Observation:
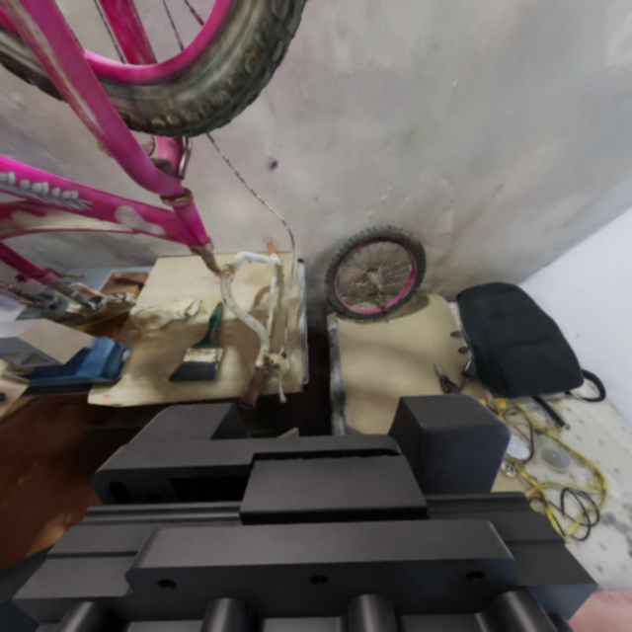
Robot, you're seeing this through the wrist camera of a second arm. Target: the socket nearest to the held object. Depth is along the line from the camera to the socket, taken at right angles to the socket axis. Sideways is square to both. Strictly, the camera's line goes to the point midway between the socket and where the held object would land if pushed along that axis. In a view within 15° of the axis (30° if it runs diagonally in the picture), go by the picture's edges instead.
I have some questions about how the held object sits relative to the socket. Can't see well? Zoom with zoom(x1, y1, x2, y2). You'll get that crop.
zoom(0, 310, 100, 410)
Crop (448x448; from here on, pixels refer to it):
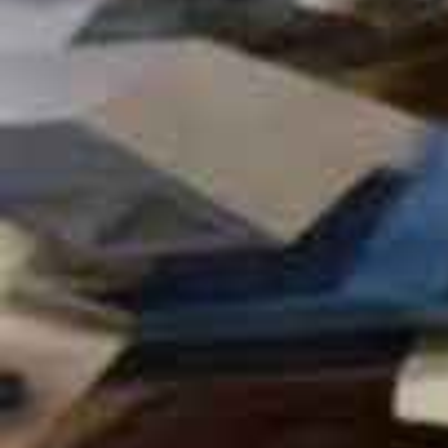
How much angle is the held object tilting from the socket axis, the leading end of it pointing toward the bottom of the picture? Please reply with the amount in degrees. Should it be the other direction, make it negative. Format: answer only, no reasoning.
-7
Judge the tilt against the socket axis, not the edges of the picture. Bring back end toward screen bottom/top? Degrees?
Toward screen top, 7°
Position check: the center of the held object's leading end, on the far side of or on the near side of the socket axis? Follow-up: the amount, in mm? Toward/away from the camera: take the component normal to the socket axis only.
Hard to tell from this view: probably between 25.0 mm to the near side and 11.0 mm to the near side. I'd look again from closer, or from another side.
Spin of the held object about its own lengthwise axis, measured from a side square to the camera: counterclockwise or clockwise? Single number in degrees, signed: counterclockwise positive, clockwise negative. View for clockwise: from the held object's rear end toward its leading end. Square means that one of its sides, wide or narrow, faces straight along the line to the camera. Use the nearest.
-23
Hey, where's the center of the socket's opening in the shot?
[114, 216]
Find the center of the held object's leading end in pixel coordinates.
[42, 291]
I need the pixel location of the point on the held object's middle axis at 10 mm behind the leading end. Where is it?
[15, 317]
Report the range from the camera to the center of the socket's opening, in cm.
64.3 cm
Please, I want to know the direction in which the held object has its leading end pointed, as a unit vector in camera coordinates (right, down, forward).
[-0.11, -0.75, 0.66]
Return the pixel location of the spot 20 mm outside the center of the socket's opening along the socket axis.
[58, 258]
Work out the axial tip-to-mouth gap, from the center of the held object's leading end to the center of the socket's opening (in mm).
36.4
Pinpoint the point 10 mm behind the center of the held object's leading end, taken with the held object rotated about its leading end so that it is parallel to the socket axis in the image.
[10, 315]
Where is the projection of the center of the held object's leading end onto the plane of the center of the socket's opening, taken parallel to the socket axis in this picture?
[145, 211]
